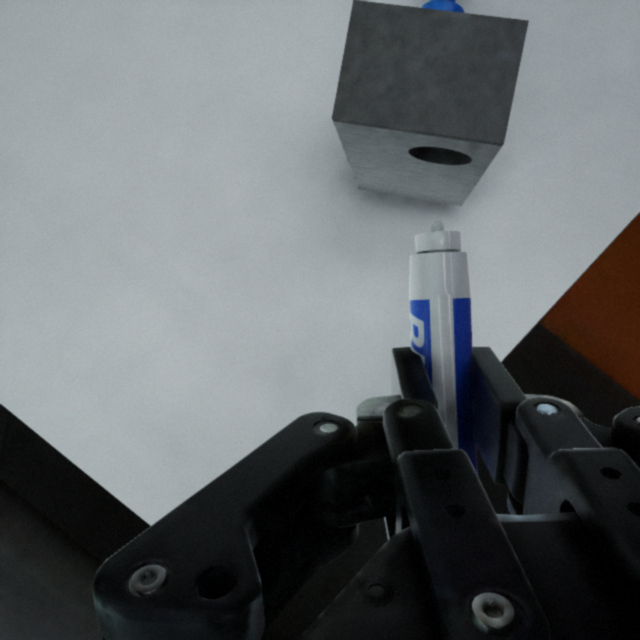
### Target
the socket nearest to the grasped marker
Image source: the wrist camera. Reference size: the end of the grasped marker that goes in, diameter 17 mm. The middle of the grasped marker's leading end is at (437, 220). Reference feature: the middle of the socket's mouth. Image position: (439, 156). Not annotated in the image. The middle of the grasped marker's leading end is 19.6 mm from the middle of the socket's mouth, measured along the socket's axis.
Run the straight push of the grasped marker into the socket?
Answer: No. Swing the grasped marker's rear end 13 degrees left, pivoting on its leading end. Shift the grasped marker 2.8 mm left and 7.2 mm away from the camera. Then slide it straight in.
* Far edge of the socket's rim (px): (438, 163)
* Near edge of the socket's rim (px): (441, 147)
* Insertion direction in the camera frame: [0.18, -0.98, -0.06]
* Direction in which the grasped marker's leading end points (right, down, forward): [-0.04, -1.00, -0.02]
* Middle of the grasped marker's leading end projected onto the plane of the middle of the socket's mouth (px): (450, 151)
